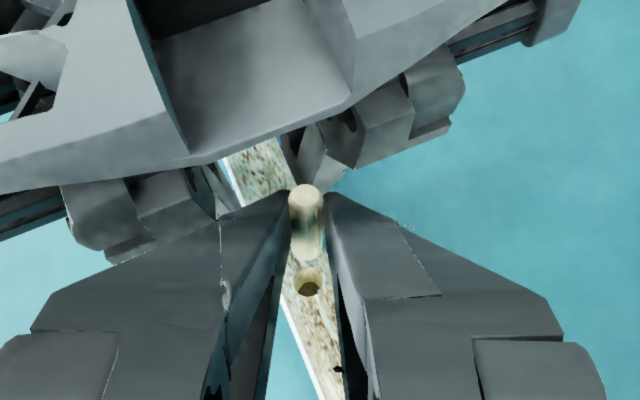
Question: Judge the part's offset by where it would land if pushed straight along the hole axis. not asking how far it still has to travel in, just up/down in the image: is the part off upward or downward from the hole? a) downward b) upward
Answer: b
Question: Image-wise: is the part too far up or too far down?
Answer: Too far up
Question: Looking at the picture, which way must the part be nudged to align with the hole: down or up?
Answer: Down
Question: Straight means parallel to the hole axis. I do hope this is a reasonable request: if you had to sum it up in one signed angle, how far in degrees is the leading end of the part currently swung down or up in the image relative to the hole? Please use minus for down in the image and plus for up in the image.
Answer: -14°
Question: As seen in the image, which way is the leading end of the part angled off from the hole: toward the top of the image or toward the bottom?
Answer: bottom
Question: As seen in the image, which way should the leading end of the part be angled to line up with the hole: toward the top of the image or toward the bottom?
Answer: top
